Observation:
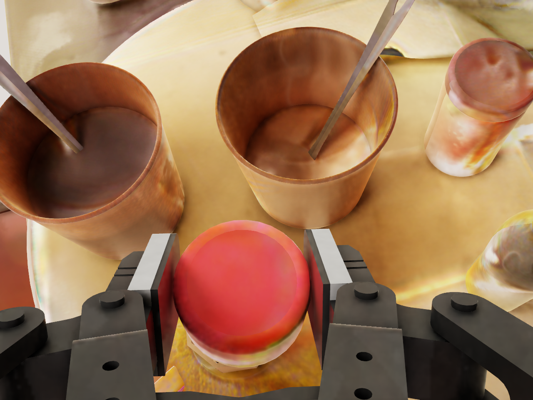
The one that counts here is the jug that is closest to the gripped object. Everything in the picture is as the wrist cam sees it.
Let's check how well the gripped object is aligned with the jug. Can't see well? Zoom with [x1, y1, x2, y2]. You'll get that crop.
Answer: [120, 170, 350, 400]
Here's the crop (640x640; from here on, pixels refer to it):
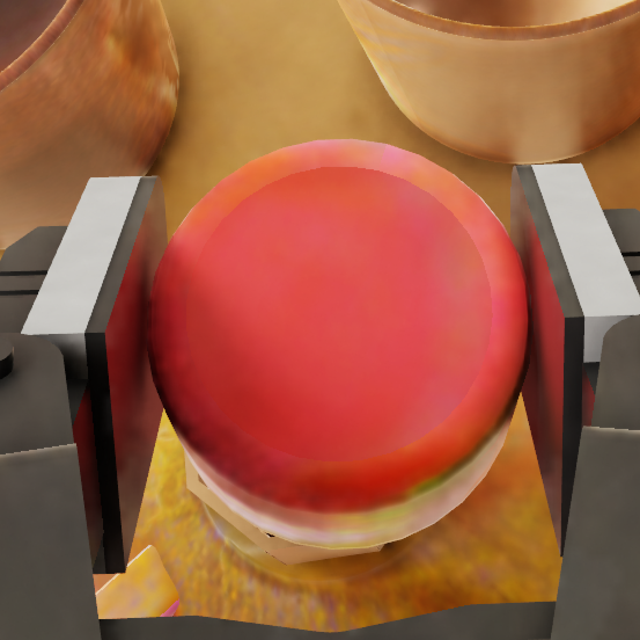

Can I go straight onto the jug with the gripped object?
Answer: Not yet. Tilt the gripped object's top 6° to the left and 3° toward the bottom of the picture, pivoting on its lower end. Move the gripped object 7.6 mm to the left. Then slide it straight on.
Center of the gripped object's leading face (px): (344, 372)
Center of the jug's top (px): (302, 419)
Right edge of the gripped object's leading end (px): (516, 374)
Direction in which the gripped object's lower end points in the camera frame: [-0.02, 0.44, 0.90]

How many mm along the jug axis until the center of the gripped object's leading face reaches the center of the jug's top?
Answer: Hard to tell when looking along the axis: roughly 7 to 26 mm. A side view would settle it.
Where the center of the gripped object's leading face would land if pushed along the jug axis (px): (367, 412)
